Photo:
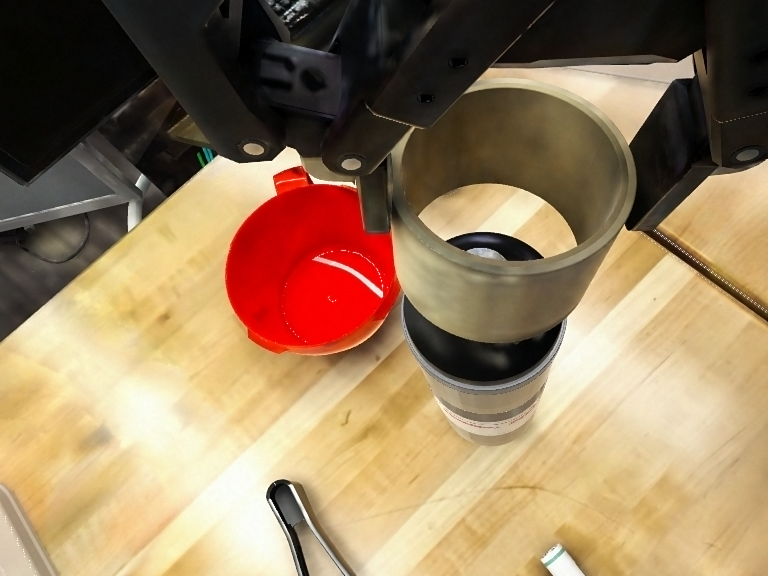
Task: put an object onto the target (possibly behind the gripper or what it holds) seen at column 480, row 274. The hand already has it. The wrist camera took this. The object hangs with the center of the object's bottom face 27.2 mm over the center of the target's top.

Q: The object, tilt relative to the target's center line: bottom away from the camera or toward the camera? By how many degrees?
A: 6° toward

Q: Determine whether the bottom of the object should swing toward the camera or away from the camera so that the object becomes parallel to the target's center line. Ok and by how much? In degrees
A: 6° away

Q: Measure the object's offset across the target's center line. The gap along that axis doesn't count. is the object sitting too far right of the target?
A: yes

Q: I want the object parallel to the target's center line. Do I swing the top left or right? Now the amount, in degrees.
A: 6° left

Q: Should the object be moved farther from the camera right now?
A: Yes

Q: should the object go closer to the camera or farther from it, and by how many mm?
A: farther from the camera, 3.4 mm

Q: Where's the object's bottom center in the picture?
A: x=490, y=253

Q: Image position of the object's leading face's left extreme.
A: x=393, y=252

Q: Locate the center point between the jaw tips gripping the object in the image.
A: x=500, y=212

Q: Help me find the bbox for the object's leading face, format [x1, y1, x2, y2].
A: [394, 175, 590, 343]

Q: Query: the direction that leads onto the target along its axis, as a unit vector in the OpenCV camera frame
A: [0.17, 0.35, 0.92]

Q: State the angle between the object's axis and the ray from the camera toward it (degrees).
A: 30

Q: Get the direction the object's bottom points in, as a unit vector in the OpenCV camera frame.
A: [0.07, 0.44, 0.89]

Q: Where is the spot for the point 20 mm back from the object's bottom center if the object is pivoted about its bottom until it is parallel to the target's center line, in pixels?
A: x=490, y=225

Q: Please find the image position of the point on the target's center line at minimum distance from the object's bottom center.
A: x=478, y=244

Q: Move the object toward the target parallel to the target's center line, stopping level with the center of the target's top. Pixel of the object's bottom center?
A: x=491, y=282

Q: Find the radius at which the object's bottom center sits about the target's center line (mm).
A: 5.3
